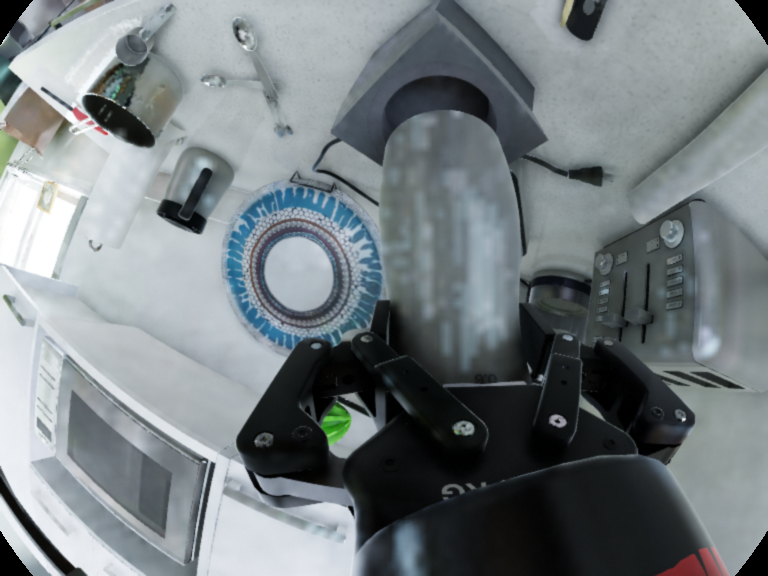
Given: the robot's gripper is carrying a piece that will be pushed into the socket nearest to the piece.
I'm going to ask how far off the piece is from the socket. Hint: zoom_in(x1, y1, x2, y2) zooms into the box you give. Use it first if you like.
zoom_in(140, 0, 610, 470)
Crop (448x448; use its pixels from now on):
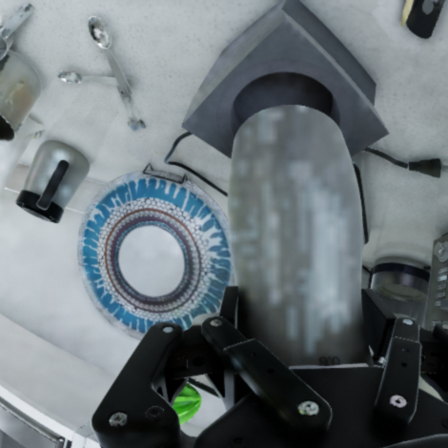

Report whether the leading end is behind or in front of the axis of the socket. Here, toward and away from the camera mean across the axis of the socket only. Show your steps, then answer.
Leading end at (288, 144), socket at (285, 121)
Gap along the axis ≈ 23.2 mm
Pushed straight in, it lands at (286, 128)
Its miss has a component of 6.5 px away from the viewer
Scale that way ≈ 1.06 px/mm
Offset = 6.5 / 1.06 = 6.1 mm
So: Behind

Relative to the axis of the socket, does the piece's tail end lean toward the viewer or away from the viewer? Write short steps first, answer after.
If it were straight, the piece would be seen about 35° from end-on
It's seen about 46° from end-on
Its tail end leans 46 - 35 = 11° away from the viewer, so its leading end points toward the viewer
So: Away

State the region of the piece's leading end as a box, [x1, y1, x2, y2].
[235, 103, 341, 176]

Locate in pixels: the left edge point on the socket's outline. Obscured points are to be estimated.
(231, 128)

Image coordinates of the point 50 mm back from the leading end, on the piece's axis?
(293, 200)

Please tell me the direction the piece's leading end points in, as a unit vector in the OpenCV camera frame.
[0.03, -0.94, 0.33]

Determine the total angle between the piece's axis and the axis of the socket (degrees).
11 deg
